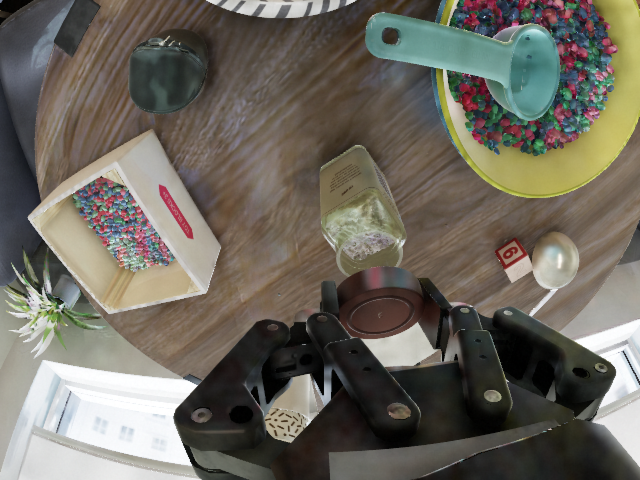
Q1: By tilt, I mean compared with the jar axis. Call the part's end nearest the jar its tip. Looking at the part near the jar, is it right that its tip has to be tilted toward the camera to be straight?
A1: No

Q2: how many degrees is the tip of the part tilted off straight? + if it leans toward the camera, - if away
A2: +5°
